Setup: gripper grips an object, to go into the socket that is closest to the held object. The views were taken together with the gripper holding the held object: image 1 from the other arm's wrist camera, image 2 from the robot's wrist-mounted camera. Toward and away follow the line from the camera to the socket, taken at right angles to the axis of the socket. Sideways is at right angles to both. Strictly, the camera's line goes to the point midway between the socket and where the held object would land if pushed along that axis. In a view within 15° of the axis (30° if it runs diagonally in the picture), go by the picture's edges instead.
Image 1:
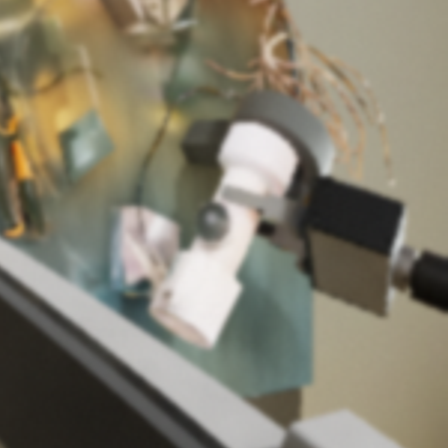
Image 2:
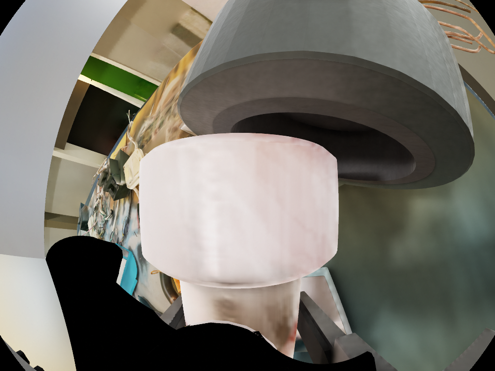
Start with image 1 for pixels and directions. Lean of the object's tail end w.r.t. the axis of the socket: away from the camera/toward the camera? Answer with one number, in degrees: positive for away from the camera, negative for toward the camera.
+13
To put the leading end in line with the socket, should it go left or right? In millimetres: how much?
right, 13 mm
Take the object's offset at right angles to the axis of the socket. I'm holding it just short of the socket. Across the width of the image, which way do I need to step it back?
To the right.
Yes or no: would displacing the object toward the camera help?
No
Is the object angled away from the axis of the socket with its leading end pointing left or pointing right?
left
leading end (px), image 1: (264, 143)
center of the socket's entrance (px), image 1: (270, 161)
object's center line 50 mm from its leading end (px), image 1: (245, 190)
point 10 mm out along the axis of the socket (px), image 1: (266, 168)
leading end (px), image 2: (238, 159)
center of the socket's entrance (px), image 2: (321, 157)
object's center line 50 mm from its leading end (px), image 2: (240, 284)
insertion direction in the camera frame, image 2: [0.23, -0.97, 0.05]
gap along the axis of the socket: 9 mm
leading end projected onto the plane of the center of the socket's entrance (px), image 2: (243, 139)
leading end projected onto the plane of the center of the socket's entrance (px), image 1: (267, 137)
